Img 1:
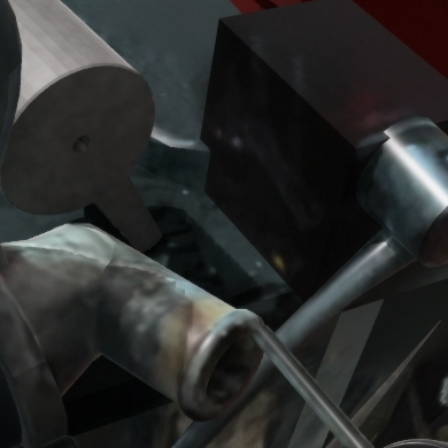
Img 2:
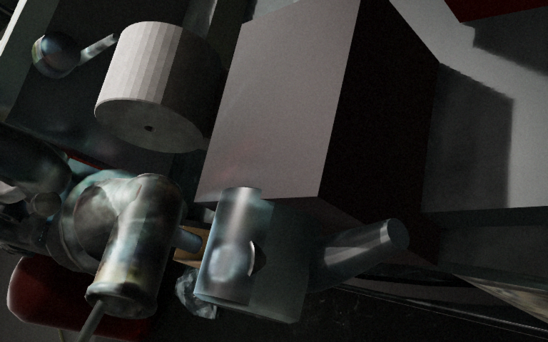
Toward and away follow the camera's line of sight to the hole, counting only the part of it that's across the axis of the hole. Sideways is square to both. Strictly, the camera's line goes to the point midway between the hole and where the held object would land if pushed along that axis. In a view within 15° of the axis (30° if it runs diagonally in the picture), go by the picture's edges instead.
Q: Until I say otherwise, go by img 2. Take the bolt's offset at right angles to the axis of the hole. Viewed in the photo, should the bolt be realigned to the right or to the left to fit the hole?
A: Left
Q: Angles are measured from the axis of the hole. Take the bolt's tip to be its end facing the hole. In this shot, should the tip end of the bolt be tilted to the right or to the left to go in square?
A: It should be tilted to the left.
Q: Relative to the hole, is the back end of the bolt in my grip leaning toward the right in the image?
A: No
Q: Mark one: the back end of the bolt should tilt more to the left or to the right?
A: right
